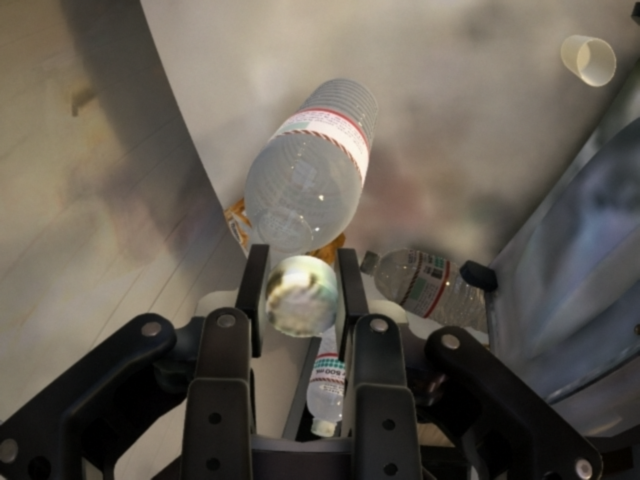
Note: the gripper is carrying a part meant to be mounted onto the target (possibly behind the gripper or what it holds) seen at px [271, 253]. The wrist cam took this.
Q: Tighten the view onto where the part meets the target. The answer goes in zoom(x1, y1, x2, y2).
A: zoom(130, 130, 410, 410)
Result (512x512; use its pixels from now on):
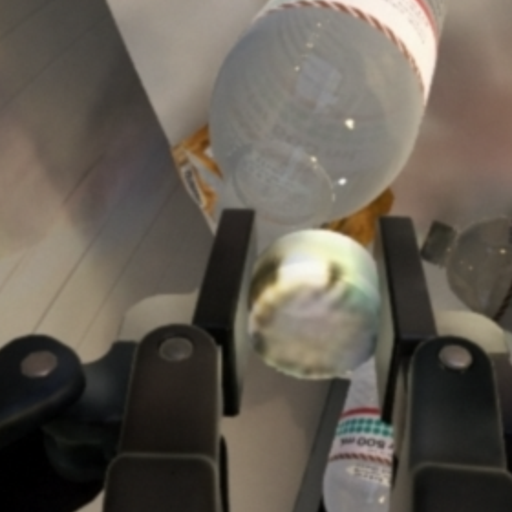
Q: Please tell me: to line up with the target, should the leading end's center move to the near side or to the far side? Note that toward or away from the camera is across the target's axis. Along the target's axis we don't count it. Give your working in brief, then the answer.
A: Leading end at (315, 288), target at (259, 225)
Gap along the axis ≈ 19.9 mm
Pushed straight on, it lands at (339, 221)
Its miss has a component of 33.9 px to the near side
Scale that way ≈ 2.85 px/mm
Offset = 33.9 / 2.85 = 11.9 mm
Answer: Far side
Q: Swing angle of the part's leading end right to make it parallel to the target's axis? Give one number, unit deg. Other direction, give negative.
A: 7
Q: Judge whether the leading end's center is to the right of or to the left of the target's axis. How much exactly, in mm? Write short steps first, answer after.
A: Leading end at (315, 288), target at (259, 225)
Gap along the axis ≈ 19.9 mm
Pushed straight on, it lands at (339, 221)
Its miss has a component of 72.3 px right
Scale that way ≈ 4.29 px/mm
Offset = 72.3 / 4.29 = 16.9 mm
Answer: 16.9 mm right
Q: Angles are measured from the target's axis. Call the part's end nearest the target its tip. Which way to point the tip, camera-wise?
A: Toward the camera.
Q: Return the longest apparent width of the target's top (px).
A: 100
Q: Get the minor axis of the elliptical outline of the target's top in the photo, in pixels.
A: 64
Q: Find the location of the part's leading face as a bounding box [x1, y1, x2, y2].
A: [249, 229, 381, 341]
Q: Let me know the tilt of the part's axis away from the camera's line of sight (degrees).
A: 32
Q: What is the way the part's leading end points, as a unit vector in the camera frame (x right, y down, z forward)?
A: [-0.03, -0.40, 0.91]
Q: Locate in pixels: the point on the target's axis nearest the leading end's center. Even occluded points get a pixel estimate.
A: (229, 287)
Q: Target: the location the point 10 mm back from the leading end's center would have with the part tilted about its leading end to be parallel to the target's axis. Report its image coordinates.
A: (301, 327)
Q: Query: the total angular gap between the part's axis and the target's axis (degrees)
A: 24
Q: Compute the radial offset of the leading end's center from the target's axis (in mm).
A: 20.6
